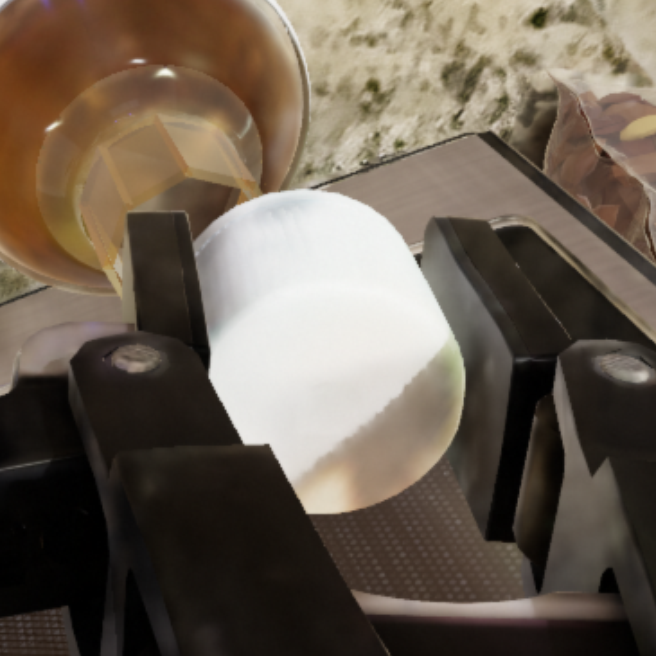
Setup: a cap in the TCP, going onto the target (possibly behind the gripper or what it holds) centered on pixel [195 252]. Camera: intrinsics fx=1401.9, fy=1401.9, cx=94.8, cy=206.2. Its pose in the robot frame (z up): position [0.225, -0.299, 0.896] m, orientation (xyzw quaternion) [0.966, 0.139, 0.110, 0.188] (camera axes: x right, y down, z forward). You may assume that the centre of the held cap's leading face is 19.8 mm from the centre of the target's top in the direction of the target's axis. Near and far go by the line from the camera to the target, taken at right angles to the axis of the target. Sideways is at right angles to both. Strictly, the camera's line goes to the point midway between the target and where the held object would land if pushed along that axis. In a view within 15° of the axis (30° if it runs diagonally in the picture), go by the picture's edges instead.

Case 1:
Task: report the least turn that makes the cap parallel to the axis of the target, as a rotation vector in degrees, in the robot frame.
[-5, 8, 0]
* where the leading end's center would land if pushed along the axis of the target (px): (253,235)
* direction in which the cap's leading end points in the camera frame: [0.00, -0.43, 0.90]
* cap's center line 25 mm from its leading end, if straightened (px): (364,409)
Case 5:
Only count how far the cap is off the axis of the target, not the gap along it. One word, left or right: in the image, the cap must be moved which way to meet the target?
left
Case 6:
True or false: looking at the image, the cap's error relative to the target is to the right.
True
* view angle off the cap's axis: 30°
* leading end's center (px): (295,301)
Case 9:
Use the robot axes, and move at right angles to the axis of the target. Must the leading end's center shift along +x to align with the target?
no
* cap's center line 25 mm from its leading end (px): (327,417)
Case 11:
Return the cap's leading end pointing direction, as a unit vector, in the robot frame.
[0.14, 0.08, -0.99]
